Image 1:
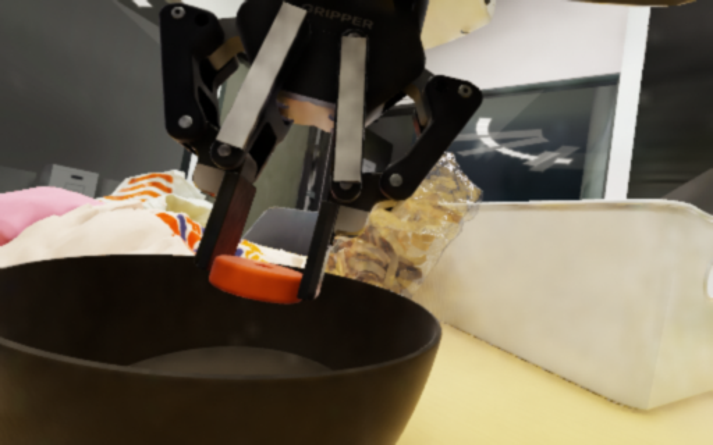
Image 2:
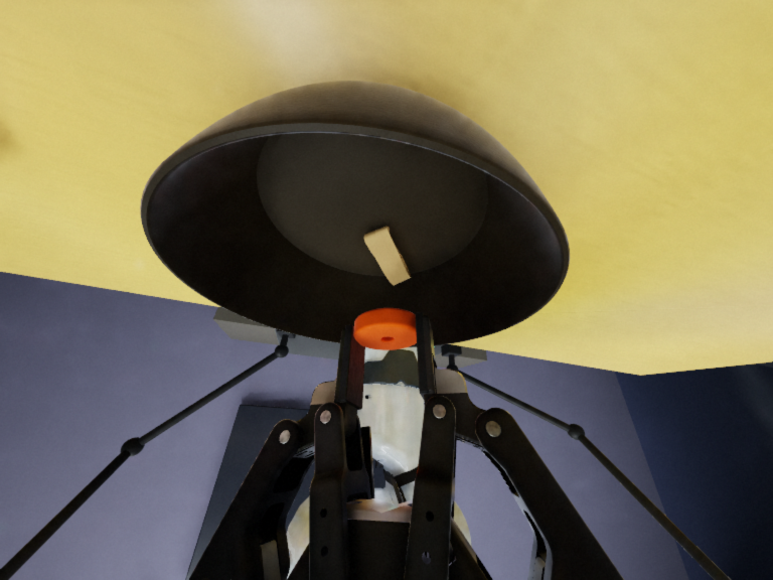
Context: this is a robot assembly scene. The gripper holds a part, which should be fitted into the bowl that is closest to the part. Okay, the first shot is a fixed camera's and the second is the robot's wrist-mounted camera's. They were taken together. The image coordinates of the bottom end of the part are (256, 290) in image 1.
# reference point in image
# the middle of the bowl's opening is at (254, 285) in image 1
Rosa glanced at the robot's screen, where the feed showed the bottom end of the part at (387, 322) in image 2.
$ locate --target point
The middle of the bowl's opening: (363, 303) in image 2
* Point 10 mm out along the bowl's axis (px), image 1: (258, 264)
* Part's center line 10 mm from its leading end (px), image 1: (264, 266)
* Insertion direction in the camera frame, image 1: [-0.16, 0.99, -0.04]
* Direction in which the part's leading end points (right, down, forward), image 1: [-0.26, 0.96, -0.11]
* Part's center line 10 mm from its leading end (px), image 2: (387, 339)
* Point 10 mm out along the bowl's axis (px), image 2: (361, 322)
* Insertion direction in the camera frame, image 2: [0.06, -0.89, 0.46]
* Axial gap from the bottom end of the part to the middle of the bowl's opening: 2.5 mm
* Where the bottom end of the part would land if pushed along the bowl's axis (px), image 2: (387, 318)
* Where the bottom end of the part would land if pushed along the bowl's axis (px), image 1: (255, 297)

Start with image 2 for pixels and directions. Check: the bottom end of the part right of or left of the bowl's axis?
Right

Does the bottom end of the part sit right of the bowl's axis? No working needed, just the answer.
Yes

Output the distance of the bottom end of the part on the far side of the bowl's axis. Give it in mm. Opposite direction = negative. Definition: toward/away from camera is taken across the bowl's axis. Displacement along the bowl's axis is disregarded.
16.7

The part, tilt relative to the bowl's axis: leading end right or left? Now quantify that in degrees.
4° left

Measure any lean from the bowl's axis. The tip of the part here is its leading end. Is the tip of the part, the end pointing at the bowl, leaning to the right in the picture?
No

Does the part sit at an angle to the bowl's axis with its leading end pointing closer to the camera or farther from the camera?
Farther

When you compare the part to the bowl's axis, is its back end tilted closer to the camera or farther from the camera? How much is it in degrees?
6° closer
